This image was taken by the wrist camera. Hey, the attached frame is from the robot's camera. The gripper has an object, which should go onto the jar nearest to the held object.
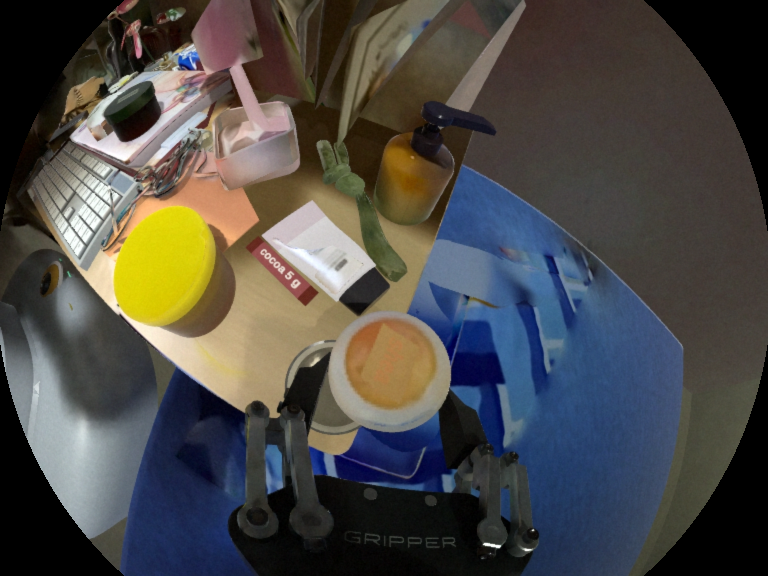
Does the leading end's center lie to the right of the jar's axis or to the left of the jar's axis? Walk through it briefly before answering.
Leading end at (387, 373), jar at (333, 387)
Gap along the axis ≈ 14.6 mm
Pushed straight on, it lands at (382, 374)
Its miss has a component of 49.5 px right
Scale that way ≈ 1.57 px/mm
Offset = 49.5 / 1.57 = 31.5 mm
Answer: Right
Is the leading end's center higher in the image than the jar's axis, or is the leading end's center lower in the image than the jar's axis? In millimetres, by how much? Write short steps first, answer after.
Leading end at (387, 373), jar at (333, 387)
Gap along the axis ≈ 14.6 mm
Pushed straight on, it lands at (382, 374)
Its miss has a component of 14.5 px toward the top of the picture
Scale that way ≈ 1.55 px/mm
Offset = 14.5 / 1.55 = 9.4 mm
Answer: Higher, 9.4 mm
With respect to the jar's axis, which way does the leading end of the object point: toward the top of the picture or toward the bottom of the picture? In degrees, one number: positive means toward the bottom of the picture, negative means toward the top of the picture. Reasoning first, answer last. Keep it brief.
Leading end at (387, 373)
10 mm back along its center line: (391, 370)
If it were straight, that would be at (390, 372)
The difference has a component of 2.3 px toward the top of the picture
At about 1.77 px/mm, that's 2.3 / 1.77 = 1.3 mm
Its rear end leans asin(1.3 / 10) = 7° that way, so its leading end points toward the bottom of the picture
Answer: 7
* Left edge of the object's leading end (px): (328, 371)
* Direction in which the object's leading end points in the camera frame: [-0.22, 0.46, 0.86]
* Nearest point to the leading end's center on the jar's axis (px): (333, 387)
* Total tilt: 8°
